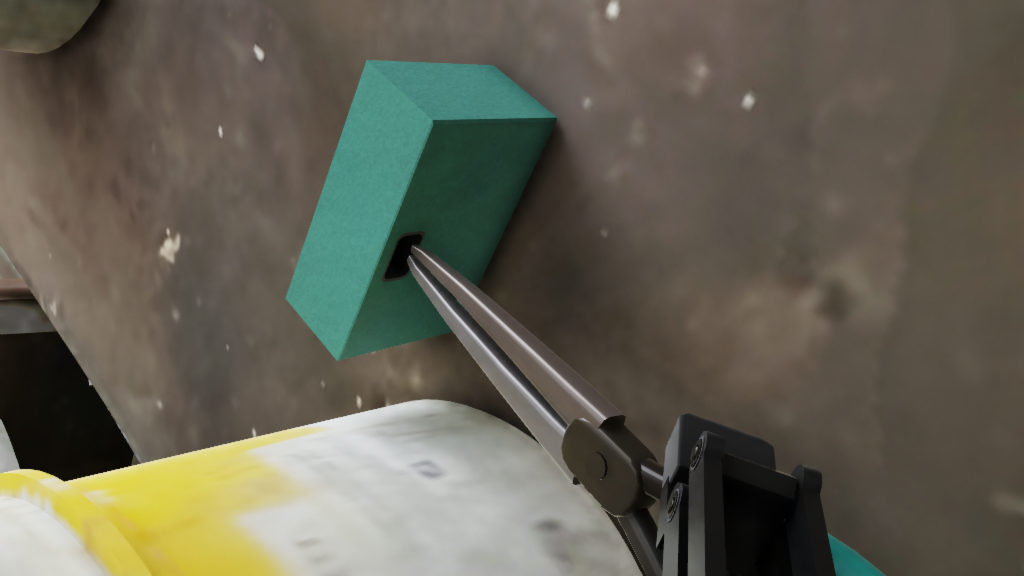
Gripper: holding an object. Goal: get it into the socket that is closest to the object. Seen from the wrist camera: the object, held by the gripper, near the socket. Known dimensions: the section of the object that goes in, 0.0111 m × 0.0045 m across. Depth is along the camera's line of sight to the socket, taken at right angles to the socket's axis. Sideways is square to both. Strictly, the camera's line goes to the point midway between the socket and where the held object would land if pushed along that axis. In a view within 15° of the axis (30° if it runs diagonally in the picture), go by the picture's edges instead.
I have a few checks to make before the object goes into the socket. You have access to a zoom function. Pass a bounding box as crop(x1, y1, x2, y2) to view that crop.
crop(320, 170, 540, 390)
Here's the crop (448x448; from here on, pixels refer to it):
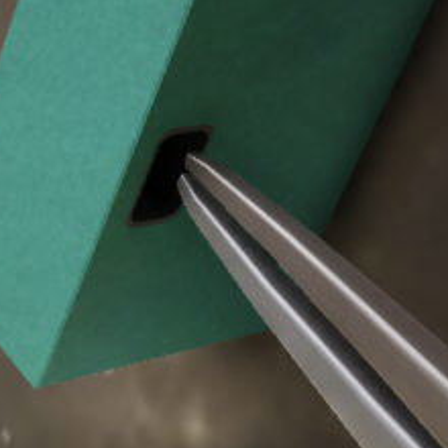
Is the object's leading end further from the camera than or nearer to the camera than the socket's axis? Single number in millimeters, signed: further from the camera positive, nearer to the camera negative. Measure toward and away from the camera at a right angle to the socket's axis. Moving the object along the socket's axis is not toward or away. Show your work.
Leading end at (188, 169), socket at (169, 176)
Gap along the axis ≈ 4.7 mm
Pushed straight in, it lands at (167, 148)
Its miss has a component of 22.1 px nearer to the camera
Scale that way ≈ 4.12 px/mm
Offset = 22.1 / 4.12 = 5.4 mm
Answer: -5.4
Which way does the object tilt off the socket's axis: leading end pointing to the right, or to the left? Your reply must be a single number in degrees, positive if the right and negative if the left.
0
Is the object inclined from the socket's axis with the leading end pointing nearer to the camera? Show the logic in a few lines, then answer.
If it were straight, the object would be seen about 57° from end-on
It's seen about 46° from end-on
Its rear end leans 57 - 46 = 11° nearer to the camera, so its leading end points further from the camera
Answer: no
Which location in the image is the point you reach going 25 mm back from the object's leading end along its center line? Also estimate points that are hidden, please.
(287, 273)
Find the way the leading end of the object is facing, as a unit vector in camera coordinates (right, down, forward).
[-0.56, -0.54, 0.62]
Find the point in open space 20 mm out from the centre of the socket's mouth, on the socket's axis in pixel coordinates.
(257, 268)
